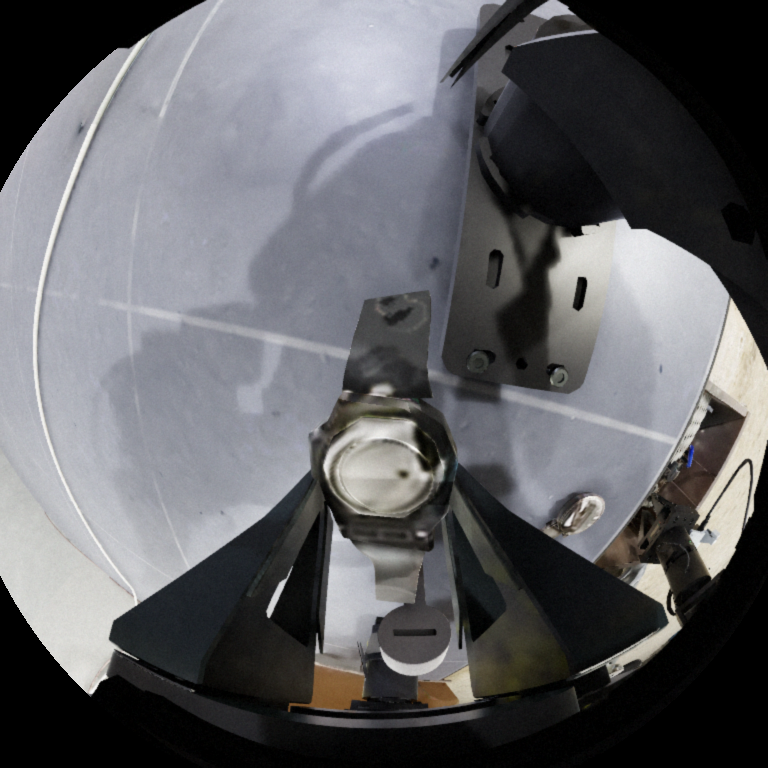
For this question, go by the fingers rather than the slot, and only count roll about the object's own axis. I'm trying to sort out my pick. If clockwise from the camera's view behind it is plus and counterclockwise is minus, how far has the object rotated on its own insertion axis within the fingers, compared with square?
9°
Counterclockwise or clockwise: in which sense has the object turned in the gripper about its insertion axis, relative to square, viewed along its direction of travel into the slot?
Clockwise
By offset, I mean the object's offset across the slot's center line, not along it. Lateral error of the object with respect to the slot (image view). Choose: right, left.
Left
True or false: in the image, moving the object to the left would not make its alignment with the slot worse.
False
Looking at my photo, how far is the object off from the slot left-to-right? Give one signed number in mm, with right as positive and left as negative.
-10 mm
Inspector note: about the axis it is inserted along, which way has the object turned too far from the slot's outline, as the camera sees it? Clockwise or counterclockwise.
clockwise
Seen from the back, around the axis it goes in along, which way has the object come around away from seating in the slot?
Clockwise
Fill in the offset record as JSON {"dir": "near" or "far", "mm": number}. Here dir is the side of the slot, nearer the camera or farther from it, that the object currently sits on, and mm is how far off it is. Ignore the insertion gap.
{"dir": "far", "mm": 17}
